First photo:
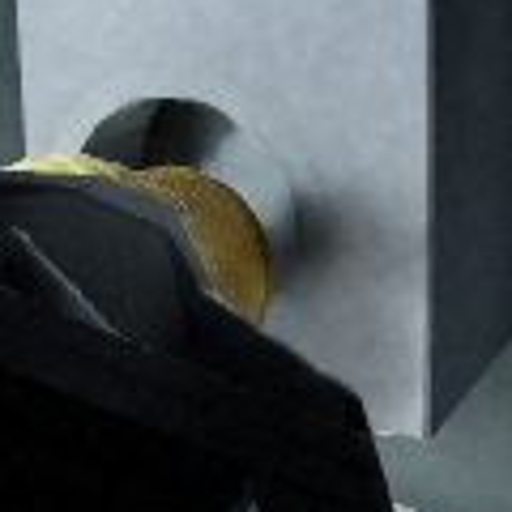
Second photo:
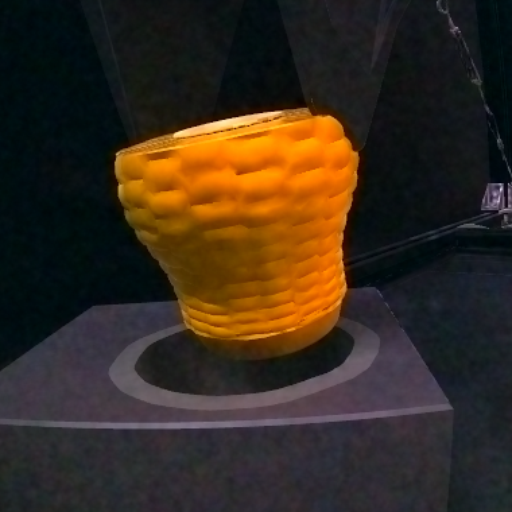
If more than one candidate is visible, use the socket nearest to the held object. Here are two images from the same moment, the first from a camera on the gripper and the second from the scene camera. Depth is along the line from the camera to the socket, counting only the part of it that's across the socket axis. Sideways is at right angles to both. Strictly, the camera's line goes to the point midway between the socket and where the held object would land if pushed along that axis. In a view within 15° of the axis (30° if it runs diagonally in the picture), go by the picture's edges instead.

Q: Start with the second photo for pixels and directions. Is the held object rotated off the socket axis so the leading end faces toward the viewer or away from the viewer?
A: Away
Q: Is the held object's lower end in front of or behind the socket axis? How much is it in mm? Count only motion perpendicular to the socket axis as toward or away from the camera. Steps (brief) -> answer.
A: The second photo: leading end at [270, 323], socket at [243, 348]
The first photo: leading end at [204, 260], socket at [179, 221]
Let g be the gap along the axis, d the offset away from the second photo's camera, and s the offset to the right in the second photo
s ≈ 5.0 mm
In the second photo it looks 3.9 mm out along the axis: 0.94 g + 0.33 d - 0.01 s = 3.9
In the first photo it looks -0.1 mm out along the axis: 0.56 g - 0.74 d + 0.38 s = -0.1
Solving: g = 2.6 mm, d = 4.6 mm
Final answer: Behind, 4.6 mm
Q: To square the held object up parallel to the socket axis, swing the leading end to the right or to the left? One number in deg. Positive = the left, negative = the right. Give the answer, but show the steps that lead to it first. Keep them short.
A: Leading end at [270, 323]
30 mm back along its center line: [235, 157]
If it were straight, that would be at [255, 153]
The difference has a component of 20.8 px to the left
At about 6.07 px/mm, that's 20.8 / 6.07 = 3.4 mm
Its back end leans asin(3.4 / 30) = 7° that way, so its leading end points to the right
Final answer: 7
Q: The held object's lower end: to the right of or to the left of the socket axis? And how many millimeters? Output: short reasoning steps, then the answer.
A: Leading end at [270, 323], socket at [243, 348]
Gap along the axis ≈ 2.6 mm
Pushed straight in, it lands at [271, 337]
Its miss has a component of 28.7 px to the right
Scale that way ≈ 5.69 px/mm
Offset = 28.7 / 5.69 = 5.0 mm
Final answer: Right, 5.0 mm
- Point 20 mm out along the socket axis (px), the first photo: [108, 265]
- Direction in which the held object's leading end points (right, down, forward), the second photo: [0.16, 0.92, 0.36]
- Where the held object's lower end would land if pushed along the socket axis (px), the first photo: [212, 255]
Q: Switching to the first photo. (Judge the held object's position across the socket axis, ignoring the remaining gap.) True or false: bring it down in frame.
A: False
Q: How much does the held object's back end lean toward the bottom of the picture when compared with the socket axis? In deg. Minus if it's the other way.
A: -11
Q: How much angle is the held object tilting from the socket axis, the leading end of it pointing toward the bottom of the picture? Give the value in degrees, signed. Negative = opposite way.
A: 11
